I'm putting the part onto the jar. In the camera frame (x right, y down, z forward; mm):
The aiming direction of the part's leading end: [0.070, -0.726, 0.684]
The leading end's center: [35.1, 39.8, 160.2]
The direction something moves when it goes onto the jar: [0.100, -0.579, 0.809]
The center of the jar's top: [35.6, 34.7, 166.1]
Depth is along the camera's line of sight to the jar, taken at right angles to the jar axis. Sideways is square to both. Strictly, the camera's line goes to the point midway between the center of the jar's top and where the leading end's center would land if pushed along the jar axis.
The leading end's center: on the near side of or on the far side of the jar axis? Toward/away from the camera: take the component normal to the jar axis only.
far side

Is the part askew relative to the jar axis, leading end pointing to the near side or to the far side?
near side

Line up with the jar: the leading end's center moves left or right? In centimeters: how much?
0.0 cm
